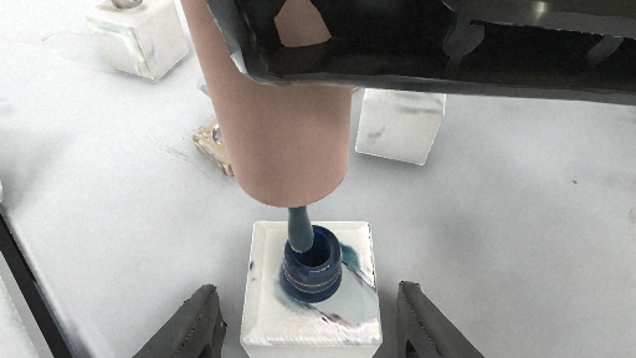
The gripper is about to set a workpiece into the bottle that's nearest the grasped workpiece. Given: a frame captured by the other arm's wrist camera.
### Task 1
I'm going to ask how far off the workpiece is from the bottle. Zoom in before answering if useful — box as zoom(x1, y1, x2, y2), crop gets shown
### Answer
zoom(230, 170, 370, 310)
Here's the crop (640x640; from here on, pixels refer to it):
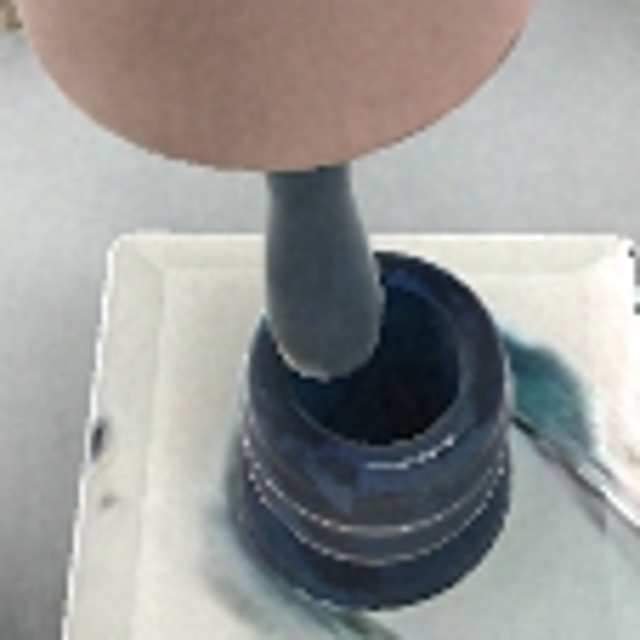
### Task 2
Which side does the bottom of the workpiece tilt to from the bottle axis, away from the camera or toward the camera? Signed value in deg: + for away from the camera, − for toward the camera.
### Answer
0
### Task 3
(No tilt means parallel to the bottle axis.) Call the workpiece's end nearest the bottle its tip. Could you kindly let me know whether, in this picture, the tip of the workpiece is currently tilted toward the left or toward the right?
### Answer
The tip is tilted toward the right.
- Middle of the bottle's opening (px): (376, 355)
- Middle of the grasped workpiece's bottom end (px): (328, 342)
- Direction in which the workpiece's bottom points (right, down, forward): [0.02, 0.61, 0.79]
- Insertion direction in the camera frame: [-0.02, 0.61, 0.79]
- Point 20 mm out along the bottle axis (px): (382, 82)
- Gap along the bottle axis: 2.0 mm
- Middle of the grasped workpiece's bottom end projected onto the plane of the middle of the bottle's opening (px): (329, 363)
